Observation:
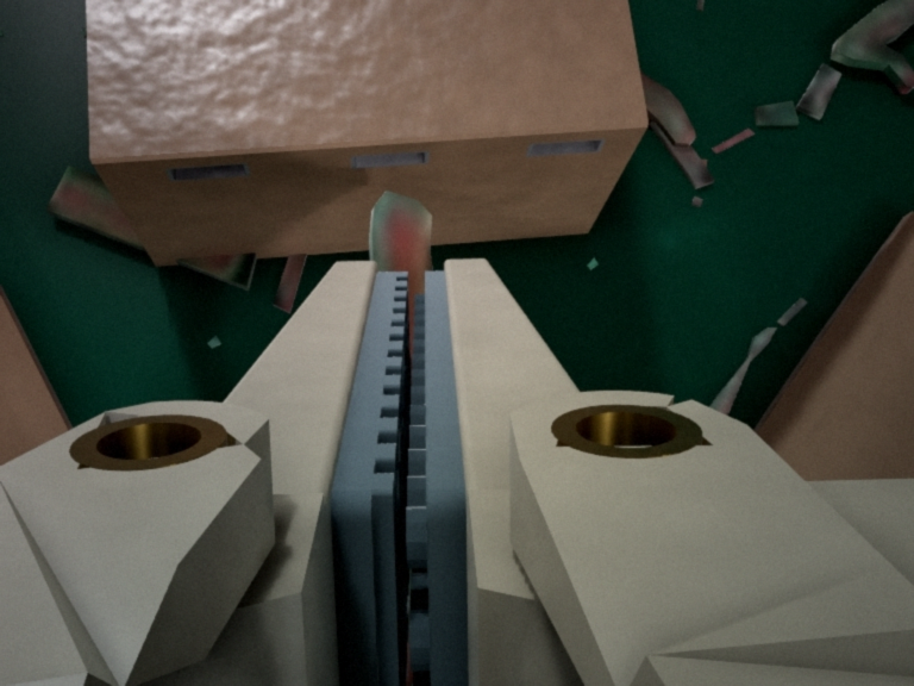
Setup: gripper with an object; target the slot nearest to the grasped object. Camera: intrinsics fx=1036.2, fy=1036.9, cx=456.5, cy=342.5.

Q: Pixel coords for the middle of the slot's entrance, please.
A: (390, 160)
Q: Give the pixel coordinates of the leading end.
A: (396, 193)
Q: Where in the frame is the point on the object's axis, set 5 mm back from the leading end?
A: (399, 236)
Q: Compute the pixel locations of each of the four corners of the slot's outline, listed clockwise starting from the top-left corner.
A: (354, 156), (425, 151), (424, 163), (355, 168)
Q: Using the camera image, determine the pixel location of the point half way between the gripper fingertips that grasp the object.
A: (413, 367)
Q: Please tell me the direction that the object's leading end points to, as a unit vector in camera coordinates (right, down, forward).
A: [-0.09, -0.97, 0.23]
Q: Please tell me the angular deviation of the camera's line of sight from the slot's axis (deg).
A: 66
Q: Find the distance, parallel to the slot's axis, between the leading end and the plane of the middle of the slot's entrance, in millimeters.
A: 5.3 mm
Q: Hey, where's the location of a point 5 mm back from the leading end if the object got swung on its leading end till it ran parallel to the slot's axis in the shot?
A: (400, 236)
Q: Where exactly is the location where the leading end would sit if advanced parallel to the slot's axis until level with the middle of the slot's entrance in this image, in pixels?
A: (391, 149)
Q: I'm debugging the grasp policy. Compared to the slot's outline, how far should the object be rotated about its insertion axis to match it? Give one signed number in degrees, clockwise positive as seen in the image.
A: -9°
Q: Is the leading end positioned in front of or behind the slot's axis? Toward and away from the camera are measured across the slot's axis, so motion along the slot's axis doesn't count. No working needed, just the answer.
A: in front
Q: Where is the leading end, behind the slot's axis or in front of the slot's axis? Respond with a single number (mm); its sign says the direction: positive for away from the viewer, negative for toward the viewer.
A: -2.7
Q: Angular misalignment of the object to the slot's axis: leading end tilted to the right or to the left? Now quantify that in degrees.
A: 1° right
